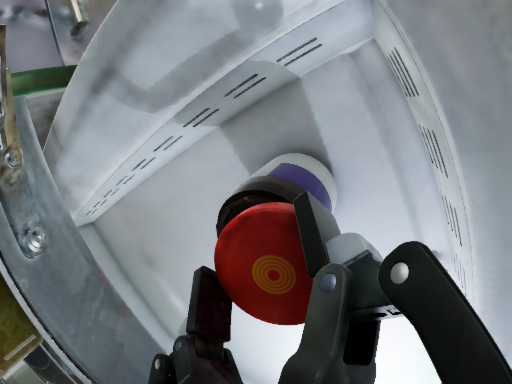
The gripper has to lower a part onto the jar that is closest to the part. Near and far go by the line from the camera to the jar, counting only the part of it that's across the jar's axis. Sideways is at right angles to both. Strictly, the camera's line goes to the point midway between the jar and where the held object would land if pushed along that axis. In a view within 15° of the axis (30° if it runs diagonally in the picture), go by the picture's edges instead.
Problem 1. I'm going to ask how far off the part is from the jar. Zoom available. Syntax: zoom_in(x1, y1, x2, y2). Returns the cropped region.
zoom_in(130, 60, 440, 370)
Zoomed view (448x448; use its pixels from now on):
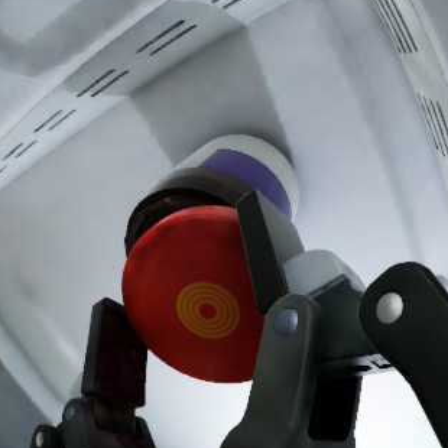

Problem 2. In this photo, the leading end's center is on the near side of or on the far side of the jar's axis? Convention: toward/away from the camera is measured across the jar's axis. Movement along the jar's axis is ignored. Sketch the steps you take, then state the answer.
Leading end at (217, 295), jar at (184, 268)
Gap along the axis ≈ 15.9 mm
Pushed straight on, it lands at (231, 270)
Its miss has a component of 23.8 px to the near side
Scale that way ≈ 1.97 px/mm
Offset = 23.8 / 1.97 = 12.1 mm
Answer: Near side

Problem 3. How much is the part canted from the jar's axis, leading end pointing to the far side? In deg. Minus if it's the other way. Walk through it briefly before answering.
Leading end at (217, 295)
10 mm back along its center line: (208, 309)
If it were straight, that would be at (206, 313)
The difference has a component of 3.7 px to the near side
At about 2.18 px/mm, that's 3.7 / 2.18 = 1.7 mm
Its back end leans asin(1.7 / 10) = 10° that way, so its leading end points to the far side
Answer: 10

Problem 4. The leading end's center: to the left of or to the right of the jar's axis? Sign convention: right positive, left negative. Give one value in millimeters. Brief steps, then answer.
Leading end at (217, 295), jar at (184, 268)
Gap along the axis ≈ 15.9 mm
Pushed straight on, it lands at (231, 270)
Its miss has a component of 39.8 px right
Scale that way ≈ 2.57 px/mm
Offset = 39.8 / 2.57 = 15.5 mm
Answer: 15.5
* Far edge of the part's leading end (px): (175, 350)
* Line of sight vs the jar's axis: 42°
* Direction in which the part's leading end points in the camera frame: [0.36, -0.21, 0.91]
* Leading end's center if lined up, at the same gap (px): (167, 291)
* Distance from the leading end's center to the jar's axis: 19.6 mm
